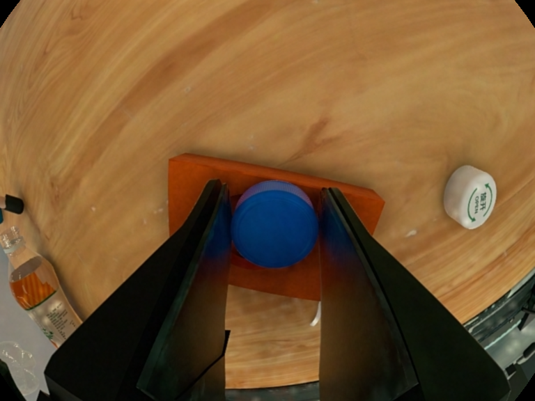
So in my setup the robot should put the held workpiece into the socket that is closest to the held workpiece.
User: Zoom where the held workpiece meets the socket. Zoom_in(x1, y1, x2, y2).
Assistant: zoom_in(120, 70, 340, 290)
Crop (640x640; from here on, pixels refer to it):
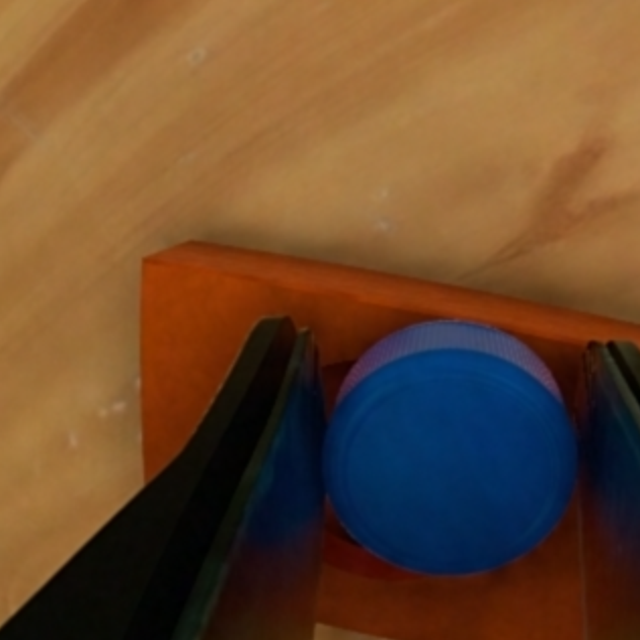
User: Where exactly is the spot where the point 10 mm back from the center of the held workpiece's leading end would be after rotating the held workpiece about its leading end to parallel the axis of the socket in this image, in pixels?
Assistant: (442, 470)
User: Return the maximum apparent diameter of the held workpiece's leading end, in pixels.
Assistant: 232 px
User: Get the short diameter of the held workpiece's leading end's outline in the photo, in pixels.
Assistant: 209 px
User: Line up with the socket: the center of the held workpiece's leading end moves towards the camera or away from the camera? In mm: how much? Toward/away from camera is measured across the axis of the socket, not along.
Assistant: away, 11.4 mm
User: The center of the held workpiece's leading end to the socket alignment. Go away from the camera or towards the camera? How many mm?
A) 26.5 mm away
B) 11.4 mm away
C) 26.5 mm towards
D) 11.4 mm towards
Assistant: B
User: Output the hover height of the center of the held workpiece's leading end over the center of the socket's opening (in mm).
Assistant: 2.1 mm
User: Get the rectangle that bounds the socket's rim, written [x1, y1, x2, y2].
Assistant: [256, 359, 506, 580]
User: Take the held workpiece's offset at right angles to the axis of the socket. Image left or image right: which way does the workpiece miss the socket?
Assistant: Image right
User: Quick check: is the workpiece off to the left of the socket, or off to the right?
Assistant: It's off to the right.
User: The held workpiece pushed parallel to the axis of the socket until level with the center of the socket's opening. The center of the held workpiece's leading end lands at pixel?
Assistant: (450, 426)
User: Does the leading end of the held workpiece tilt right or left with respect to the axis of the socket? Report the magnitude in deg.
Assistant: left, 4.8°
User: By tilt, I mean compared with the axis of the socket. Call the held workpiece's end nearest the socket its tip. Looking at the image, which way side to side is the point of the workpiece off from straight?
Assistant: Left
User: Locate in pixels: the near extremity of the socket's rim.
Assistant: (409, 364)
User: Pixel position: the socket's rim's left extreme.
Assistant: (257, 443)
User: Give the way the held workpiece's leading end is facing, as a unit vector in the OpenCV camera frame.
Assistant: [0.03, -0.35, 0.93]
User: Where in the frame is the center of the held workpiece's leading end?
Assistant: (449, 433)
